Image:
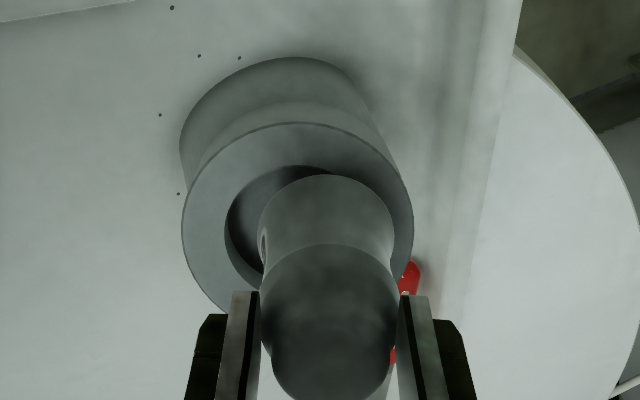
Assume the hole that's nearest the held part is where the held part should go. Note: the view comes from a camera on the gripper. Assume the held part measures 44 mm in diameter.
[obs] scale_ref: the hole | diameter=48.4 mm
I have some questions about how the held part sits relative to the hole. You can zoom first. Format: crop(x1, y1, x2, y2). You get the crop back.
crop(90, 10, 480, 400)
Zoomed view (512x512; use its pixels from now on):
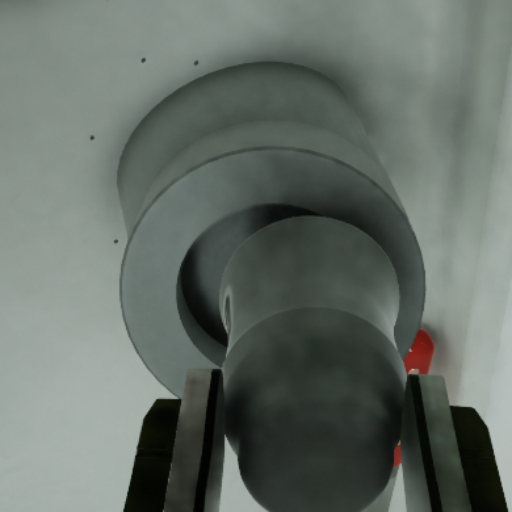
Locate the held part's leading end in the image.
[309, 297]
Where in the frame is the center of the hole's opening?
[273, 295]
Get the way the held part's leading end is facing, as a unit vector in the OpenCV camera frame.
[-0.01, -0.39, 0.92]
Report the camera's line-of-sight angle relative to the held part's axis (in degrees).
26°
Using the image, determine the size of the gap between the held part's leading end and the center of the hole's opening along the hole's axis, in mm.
3.6 mm
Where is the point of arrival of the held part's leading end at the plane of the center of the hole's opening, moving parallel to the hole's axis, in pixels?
[308, 292]
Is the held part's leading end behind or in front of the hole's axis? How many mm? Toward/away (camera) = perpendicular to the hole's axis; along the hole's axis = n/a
In front, 0.5 mm
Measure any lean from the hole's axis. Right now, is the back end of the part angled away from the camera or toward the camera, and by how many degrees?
Away from the camera, 2 degrees
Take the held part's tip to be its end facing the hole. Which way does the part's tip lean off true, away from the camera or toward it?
Toward
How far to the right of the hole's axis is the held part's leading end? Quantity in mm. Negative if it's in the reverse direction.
8.8
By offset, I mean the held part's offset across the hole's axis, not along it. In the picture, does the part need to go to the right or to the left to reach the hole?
It needs to go to the left.
